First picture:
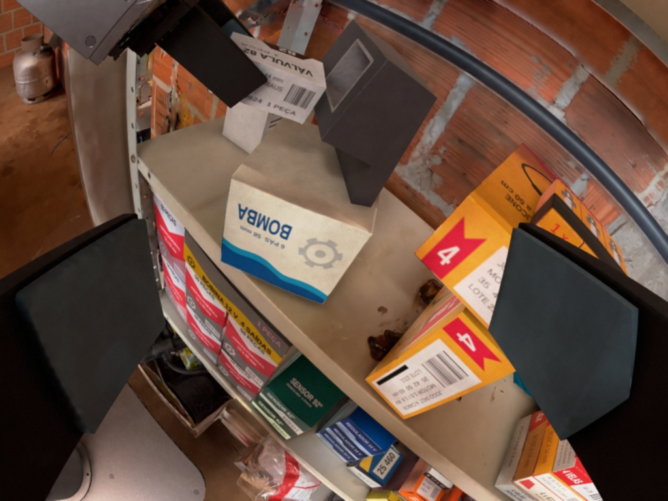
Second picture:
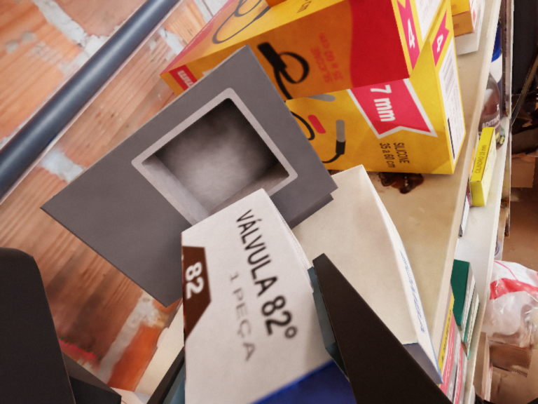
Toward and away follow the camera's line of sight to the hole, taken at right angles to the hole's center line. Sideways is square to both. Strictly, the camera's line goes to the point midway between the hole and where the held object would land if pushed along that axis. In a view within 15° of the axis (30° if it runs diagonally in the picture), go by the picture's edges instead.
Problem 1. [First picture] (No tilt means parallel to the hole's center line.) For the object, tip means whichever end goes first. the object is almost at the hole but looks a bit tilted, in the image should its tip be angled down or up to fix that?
its tip should be angled down.

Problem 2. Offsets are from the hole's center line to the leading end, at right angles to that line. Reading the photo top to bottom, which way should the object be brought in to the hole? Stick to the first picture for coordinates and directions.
Toward the top

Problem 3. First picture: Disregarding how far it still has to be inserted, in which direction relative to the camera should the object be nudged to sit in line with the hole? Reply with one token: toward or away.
toward

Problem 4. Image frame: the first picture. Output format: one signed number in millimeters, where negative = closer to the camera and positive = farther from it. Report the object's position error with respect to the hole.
16.7

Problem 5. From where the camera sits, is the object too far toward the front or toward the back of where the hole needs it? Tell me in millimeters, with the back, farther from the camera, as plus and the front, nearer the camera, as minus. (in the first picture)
+16.7 mm
